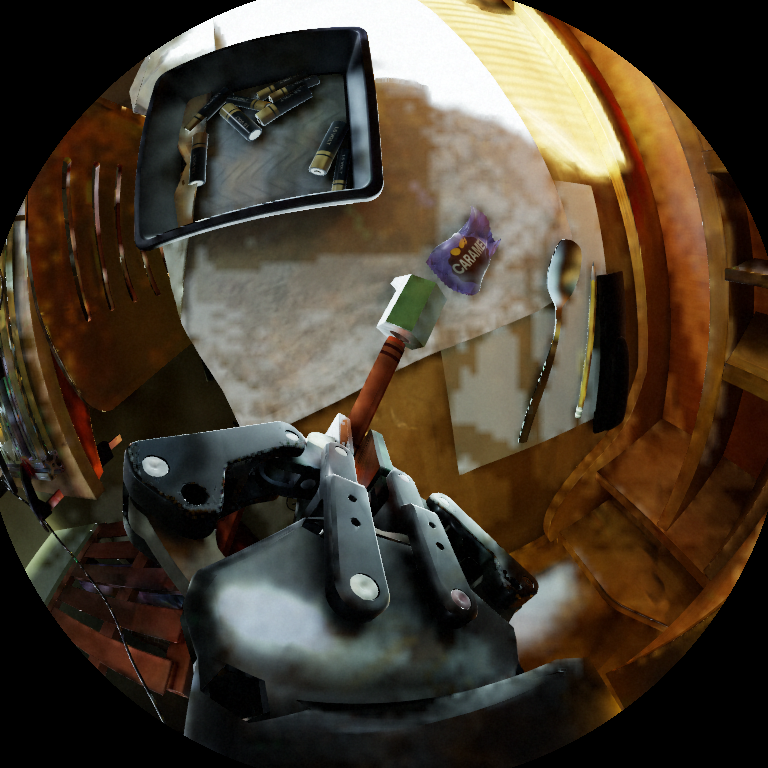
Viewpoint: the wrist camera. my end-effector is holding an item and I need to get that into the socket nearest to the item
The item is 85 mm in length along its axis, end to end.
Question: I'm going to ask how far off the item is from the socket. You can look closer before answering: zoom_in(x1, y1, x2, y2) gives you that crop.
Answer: zoom_in(330, 300, 440, 410)
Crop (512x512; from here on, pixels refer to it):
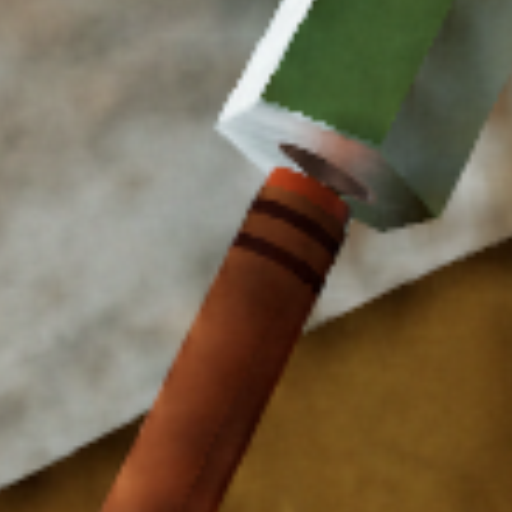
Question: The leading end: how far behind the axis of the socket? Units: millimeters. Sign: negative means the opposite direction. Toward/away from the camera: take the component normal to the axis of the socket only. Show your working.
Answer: Leading end at (314, 189), socket at (325, 171)
Gap along the axis ≈ 2.1 mm
Pushed straight in, it lands at (321, 174)
Its miss has a component of 4.3 px away from the viewer
Scale that way ≈ 2.7 px/mm
Offset = 4.3 / 2.7 = 1.6 mm
So: 1.6
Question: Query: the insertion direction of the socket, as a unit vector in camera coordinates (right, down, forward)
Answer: [0.44, -0.88, 0.16]
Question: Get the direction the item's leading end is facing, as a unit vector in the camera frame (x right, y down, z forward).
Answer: [0.42, -0.88, 0.22]
